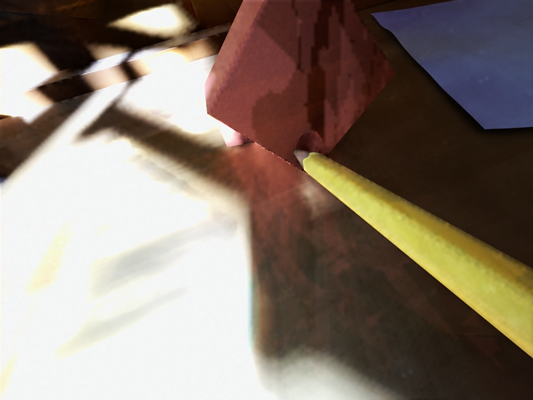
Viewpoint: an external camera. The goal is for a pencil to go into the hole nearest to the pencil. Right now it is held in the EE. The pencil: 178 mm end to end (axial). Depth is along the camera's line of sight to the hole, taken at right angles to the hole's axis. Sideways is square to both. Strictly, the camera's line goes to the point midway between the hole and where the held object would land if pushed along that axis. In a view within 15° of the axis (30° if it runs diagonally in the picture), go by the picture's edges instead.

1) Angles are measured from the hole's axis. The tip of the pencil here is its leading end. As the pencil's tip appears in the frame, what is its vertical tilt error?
Tip tilted down
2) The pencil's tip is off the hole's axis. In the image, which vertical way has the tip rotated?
Down
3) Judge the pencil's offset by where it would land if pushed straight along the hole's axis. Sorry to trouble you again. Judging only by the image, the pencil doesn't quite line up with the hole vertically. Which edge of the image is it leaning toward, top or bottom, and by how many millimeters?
Bottom, 5.1 mm
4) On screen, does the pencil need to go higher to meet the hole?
Yes
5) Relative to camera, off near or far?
Near
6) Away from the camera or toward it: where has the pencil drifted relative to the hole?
Toward it
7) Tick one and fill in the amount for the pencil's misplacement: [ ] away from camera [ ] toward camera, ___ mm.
Toward camera, 3.8 mm
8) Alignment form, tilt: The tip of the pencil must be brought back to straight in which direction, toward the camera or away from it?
The tip must be brought back 7.2° toward the camera.
